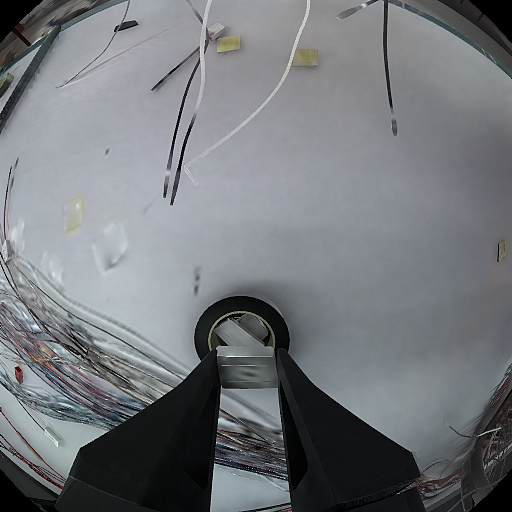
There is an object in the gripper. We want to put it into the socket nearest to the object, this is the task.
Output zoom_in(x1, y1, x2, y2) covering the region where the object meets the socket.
zoom_in(190, 270, 340, 420)
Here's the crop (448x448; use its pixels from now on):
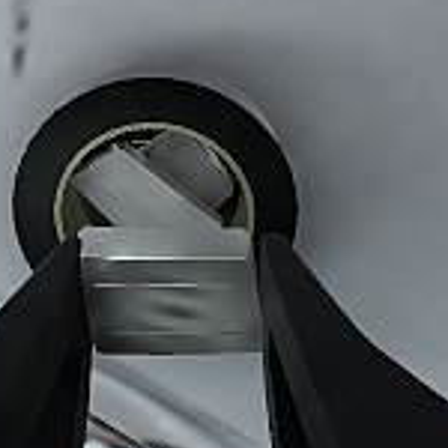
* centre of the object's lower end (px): [175, 275]
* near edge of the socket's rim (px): [162, 128]
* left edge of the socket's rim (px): [59, 207]
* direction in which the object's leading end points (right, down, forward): [-0.01, -0.21, 0.98]
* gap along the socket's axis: 26 mm
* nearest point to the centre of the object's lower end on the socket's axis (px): [144, 276]
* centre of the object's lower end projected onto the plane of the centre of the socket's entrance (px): [179, 218]

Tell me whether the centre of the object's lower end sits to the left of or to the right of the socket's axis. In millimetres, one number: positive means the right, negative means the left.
+5

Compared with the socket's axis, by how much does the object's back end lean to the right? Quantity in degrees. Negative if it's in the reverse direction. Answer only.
+1.5

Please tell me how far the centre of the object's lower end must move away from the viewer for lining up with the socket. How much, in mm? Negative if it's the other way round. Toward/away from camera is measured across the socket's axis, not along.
+1

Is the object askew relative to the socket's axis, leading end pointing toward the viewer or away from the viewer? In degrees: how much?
toward, 12.7 degrees

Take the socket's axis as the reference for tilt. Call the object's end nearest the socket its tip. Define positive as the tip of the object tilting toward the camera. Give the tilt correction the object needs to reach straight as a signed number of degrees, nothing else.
-12.7
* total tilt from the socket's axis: 12.8 degrees
